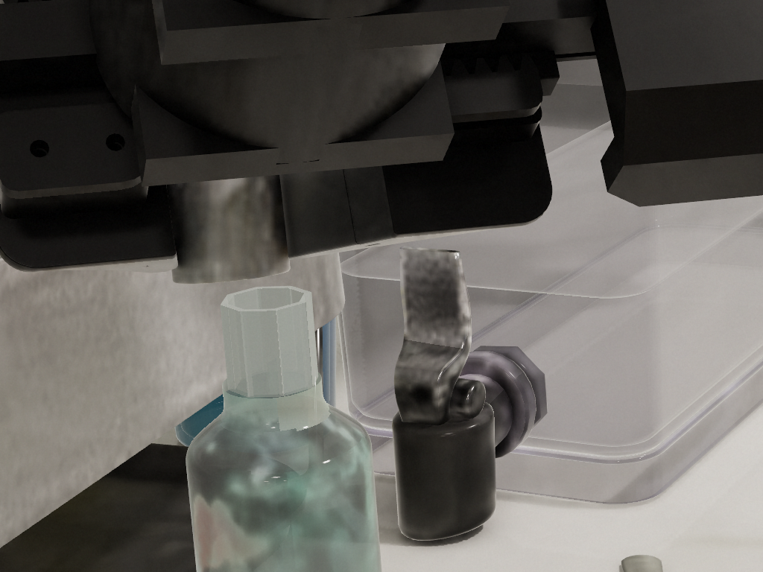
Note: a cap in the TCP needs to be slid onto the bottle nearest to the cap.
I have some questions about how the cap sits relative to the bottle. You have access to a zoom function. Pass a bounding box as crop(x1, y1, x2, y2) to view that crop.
crop(120, 110, 370, 360)
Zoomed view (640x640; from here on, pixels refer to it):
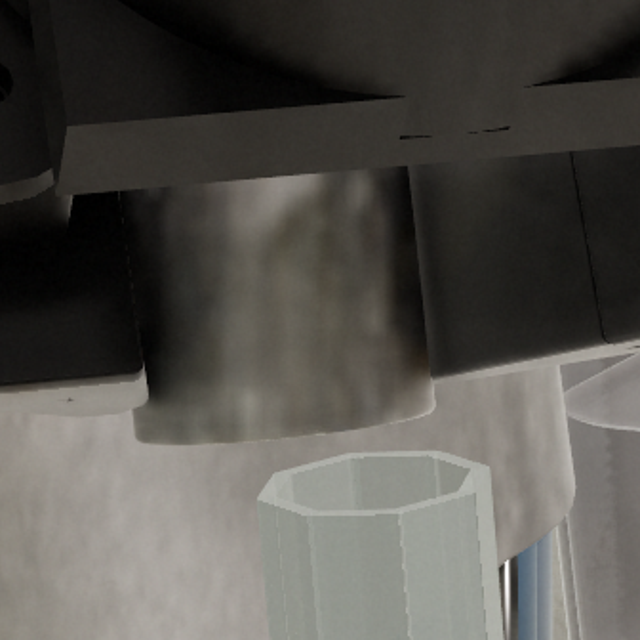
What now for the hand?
Tilt the cap's top 10 degrees toward the camera, pivoting on its lower end. Shift the cap 6 mm right and 3 mm toward the camera. Then guide it straight on.
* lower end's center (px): (285, 425)
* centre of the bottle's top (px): (374, 482)
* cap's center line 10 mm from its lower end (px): (272, 295)
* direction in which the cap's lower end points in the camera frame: [0.10, 0.99, 0.10]
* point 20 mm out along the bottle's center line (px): (352, 226)
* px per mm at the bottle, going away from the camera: 3.7
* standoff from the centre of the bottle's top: 4 mm
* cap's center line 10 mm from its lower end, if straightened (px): (274, 298)
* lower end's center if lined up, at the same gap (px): (369, 429)
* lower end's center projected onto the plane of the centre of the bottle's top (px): (290, 478)
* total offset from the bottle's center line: 7 mm
